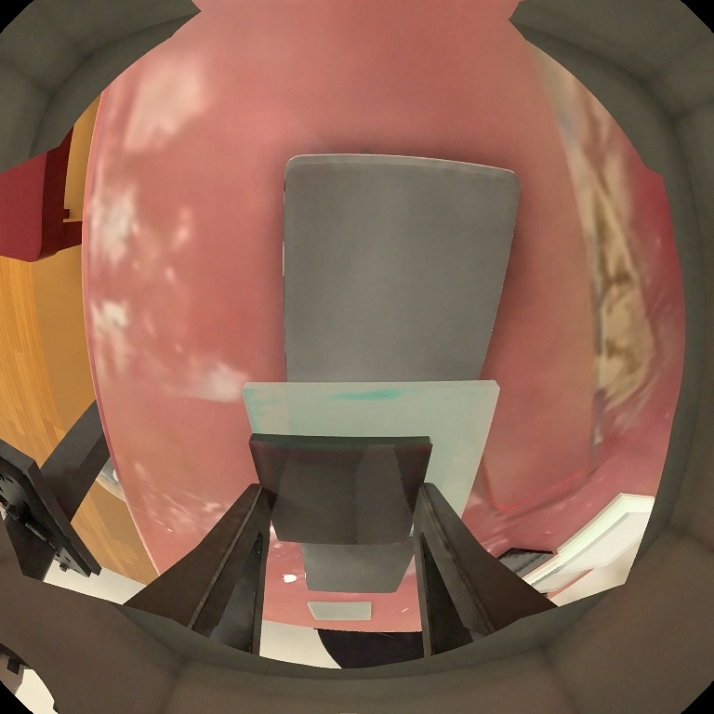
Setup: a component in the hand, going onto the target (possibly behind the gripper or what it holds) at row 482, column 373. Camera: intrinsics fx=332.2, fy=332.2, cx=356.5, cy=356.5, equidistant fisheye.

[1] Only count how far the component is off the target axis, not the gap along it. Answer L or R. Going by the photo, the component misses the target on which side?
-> L
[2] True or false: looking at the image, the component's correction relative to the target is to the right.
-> True
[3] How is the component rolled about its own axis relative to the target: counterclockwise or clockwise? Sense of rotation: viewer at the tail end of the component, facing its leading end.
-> clockwise
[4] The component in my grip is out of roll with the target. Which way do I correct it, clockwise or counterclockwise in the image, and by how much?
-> Counterclockwise, by 2.5°.
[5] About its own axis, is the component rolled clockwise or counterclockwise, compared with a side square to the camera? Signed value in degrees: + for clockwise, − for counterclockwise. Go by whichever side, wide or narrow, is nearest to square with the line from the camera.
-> -0.9
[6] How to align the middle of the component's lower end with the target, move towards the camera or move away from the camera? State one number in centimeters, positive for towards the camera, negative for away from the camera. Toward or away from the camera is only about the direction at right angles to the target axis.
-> 0.5
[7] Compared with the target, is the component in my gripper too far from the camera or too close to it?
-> It's too far from the camera.
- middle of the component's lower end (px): x=341, y=498
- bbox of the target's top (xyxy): [240, 380, 504, 538]
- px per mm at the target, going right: 3.2
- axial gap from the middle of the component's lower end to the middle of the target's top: 0.2 cm
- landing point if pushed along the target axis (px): x=341, y=492
